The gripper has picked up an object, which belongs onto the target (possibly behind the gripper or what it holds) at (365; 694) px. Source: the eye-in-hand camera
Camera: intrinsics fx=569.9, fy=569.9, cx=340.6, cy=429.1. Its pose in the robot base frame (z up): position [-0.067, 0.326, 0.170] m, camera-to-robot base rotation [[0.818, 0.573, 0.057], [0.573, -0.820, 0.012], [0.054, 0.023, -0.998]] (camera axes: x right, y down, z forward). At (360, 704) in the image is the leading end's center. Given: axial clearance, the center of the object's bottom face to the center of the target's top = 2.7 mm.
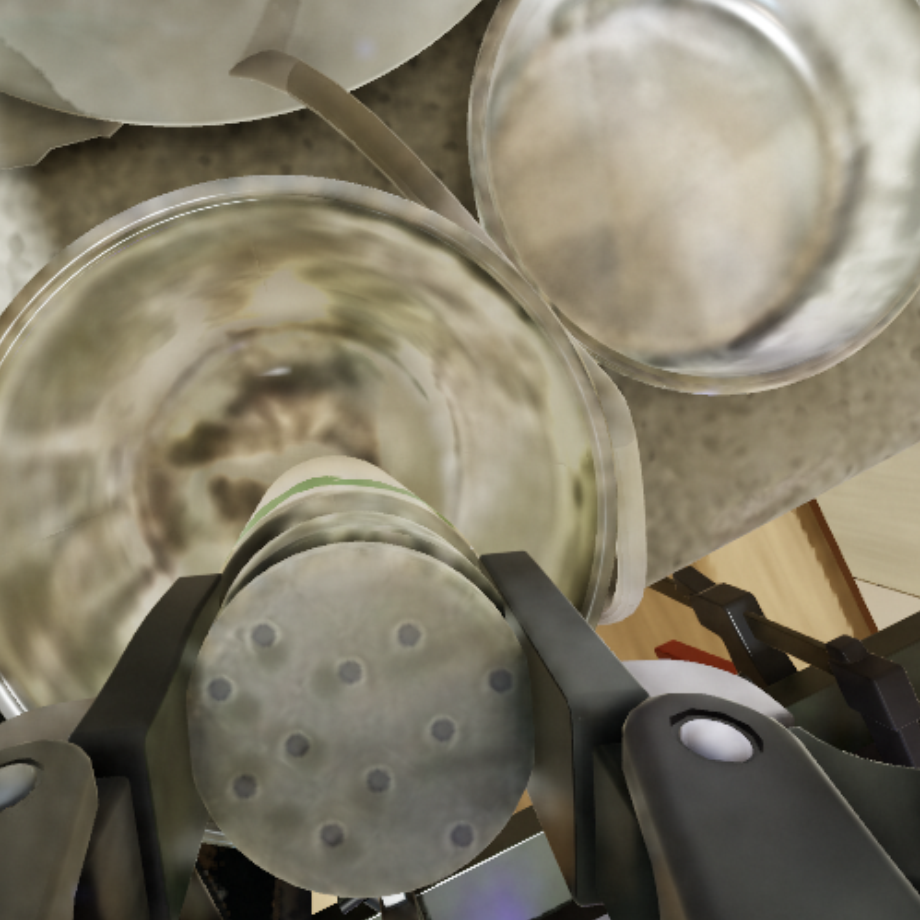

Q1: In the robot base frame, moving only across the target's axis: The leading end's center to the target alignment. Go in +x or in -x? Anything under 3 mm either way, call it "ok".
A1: ok
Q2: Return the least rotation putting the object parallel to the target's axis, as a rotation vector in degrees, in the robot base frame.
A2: [-2, 3, 0]
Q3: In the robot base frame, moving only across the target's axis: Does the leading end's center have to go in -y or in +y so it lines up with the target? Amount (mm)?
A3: 0 mm
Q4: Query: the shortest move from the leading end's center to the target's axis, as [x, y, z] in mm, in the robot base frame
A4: [0.8, 0.4, 0.0]
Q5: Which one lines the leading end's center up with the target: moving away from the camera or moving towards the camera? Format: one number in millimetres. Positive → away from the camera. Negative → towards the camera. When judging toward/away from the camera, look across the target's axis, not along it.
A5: 0
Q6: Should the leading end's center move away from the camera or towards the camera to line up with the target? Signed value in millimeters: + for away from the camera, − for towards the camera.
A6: 0
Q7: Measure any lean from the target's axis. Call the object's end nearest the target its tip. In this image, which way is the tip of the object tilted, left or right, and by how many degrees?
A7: Right, 3 degrees
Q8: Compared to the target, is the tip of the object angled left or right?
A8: Right.
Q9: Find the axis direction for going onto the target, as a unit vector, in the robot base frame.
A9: [0.00, 0.00, -1.00]
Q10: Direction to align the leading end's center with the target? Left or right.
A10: Right
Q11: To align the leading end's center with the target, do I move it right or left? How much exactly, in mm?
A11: 1 mm right
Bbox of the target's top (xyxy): [195, 528, 529, 857]
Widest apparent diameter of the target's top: 340 px
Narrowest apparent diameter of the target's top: 325 px
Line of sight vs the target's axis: 27°
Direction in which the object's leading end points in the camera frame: [0.00, -0.03, 1.00]
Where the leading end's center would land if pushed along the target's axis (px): (358, 693)
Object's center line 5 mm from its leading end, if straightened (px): (364, 728)
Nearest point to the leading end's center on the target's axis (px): (367, 705)
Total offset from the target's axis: 1 mm
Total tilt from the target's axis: 3°
